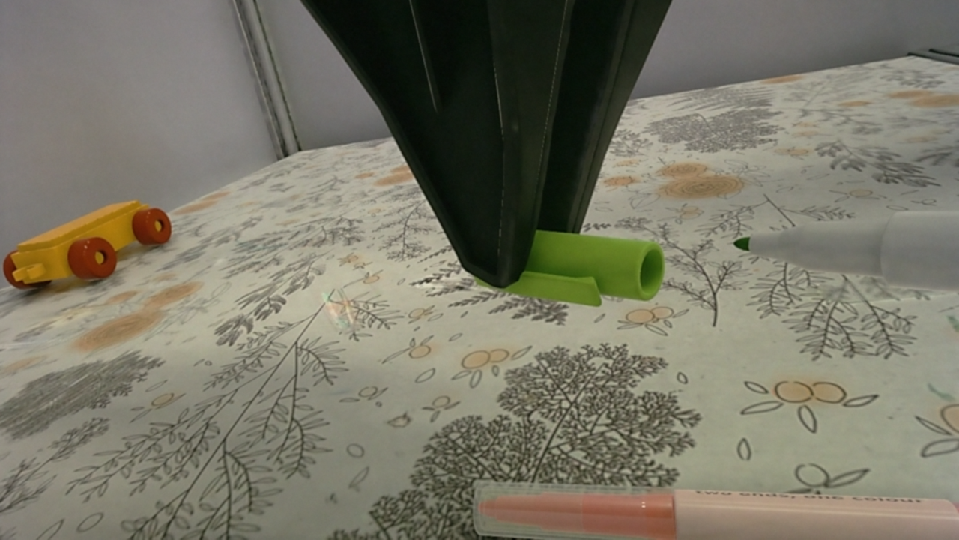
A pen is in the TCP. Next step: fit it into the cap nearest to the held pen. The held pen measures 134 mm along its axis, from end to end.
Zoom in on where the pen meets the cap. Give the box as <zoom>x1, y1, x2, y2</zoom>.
<zoom>550, 70, 920, 440</zoom>
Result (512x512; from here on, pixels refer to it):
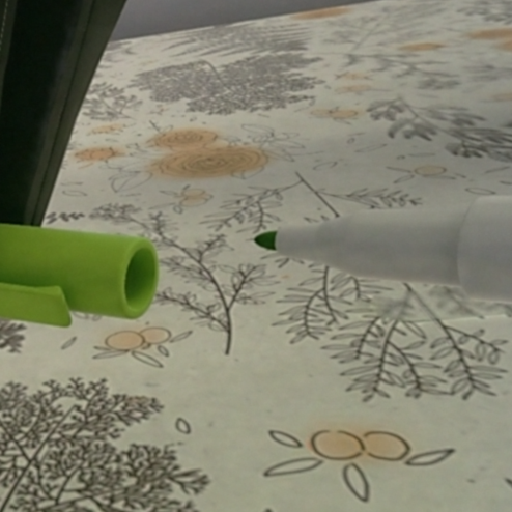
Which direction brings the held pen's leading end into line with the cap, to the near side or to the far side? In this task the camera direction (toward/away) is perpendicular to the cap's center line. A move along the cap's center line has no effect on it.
far side
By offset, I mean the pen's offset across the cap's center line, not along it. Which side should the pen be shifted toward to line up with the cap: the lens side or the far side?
the far side
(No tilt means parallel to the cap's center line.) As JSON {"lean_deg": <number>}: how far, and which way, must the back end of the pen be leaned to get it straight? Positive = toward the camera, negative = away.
{"lean_deg": -12}
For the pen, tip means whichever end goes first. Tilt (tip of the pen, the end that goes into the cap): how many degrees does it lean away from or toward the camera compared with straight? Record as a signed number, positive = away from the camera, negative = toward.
12°
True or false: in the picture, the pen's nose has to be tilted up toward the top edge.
True
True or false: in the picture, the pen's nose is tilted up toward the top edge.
False
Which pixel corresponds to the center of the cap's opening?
(139, 279)
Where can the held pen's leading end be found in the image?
(254, 239)
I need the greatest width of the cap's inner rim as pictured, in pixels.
63
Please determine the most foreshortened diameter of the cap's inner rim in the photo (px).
28
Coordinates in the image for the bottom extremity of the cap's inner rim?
(136, 310)
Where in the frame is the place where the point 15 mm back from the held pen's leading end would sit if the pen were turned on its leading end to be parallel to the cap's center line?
(395, 251)
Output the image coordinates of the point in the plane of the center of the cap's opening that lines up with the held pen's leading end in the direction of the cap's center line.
(143, 230)
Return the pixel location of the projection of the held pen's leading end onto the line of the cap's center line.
(249, 293)
